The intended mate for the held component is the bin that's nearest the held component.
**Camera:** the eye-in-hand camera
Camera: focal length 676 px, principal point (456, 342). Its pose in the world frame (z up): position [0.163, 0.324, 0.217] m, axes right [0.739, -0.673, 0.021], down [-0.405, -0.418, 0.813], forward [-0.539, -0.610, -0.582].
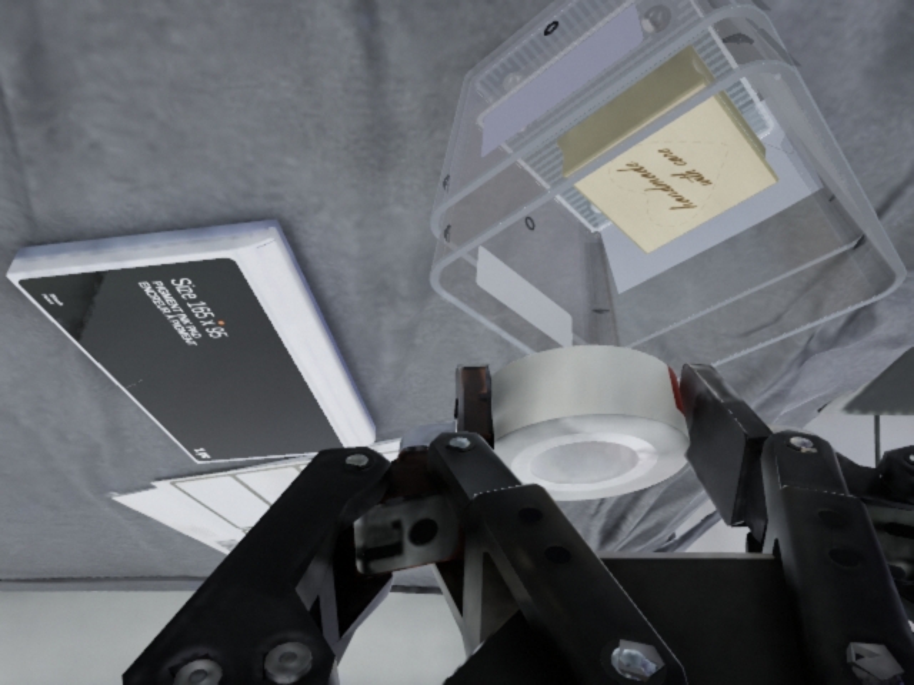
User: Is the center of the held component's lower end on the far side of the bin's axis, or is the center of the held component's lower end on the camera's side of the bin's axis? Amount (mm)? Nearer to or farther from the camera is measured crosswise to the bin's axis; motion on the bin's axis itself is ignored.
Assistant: 5.9 mm to the far side

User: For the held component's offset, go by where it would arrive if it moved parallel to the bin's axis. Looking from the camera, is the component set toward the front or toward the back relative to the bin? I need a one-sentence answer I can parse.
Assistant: It is set toward the back.

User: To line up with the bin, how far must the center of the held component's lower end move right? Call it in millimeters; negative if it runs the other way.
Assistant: +30.6

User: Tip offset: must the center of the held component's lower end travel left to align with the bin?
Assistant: No

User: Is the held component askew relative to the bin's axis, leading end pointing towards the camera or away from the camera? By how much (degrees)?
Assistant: 2° towards

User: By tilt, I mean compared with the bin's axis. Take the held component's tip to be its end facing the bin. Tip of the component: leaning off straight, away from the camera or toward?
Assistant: Toward

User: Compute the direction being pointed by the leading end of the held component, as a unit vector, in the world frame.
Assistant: [0.03, 0.02, -1.00]

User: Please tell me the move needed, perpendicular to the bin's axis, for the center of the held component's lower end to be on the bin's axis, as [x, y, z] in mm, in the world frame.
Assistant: [30.2, -7.4, 0.0]

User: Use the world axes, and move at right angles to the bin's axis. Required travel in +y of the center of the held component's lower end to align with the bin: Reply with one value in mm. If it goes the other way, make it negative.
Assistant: -7.4

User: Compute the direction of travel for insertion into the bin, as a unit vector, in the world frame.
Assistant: [0.00, 0.00, -1.00]

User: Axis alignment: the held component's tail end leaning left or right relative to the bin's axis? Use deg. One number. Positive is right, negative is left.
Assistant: -1

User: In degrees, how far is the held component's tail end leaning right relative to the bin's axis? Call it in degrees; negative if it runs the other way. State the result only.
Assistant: -1
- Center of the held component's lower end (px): (575, 398)
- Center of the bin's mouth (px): (669, 281)
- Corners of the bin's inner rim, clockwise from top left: (426, 278), (772, 57), (903, 285), (612, 405)
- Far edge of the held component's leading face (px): (589, 438)
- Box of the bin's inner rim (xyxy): [426, 57, 903, 405]
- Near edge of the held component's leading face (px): (557, 346)
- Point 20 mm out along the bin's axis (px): (685, 340)
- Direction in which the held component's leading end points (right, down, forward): [-0.01, -0.83, 0.55]
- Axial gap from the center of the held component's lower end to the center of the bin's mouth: 27.8 mm
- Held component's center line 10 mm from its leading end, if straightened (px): (580, 430)
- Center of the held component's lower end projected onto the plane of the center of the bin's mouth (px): (563, 316)
